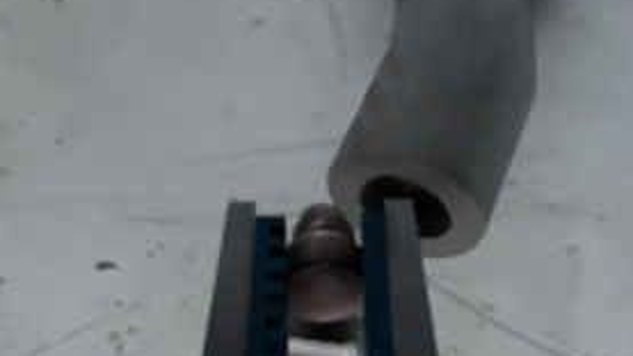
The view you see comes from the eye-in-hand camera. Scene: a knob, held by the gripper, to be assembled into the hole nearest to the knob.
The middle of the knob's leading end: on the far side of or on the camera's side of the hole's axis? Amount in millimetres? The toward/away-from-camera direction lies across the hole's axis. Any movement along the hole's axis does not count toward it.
Camera's side, 5.3 mm

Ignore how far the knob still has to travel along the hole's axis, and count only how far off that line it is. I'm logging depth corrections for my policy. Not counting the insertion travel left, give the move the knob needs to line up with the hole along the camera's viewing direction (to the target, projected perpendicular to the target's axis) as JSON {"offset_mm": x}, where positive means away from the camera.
{"offset_mm": 5.3}

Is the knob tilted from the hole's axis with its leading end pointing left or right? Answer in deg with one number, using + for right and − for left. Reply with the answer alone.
-17

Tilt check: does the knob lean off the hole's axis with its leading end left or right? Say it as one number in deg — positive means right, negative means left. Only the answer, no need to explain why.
-17

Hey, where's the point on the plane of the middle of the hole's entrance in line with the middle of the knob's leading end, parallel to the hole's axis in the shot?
(351, 162)

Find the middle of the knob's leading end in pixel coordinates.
(323, 222)

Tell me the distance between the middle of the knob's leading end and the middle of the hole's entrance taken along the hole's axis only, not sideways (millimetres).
11.1 mm

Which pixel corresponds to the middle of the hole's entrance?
(404, 208)

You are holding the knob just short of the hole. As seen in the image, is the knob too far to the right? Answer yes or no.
No

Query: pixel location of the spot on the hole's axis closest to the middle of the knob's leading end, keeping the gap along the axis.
(378, 268)

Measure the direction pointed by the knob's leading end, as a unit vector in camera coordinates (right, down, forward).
[-0.01, -0.62, 0.78]

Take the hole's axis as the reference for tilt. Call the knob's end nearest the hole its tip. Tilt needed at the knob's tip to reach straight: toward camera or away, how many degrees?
Toward, 20°

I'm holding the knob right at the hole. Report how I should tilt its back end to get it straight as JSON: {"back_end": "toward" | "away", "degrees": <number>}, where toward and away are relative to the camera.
{"back_end": "away", "degrees": 20}
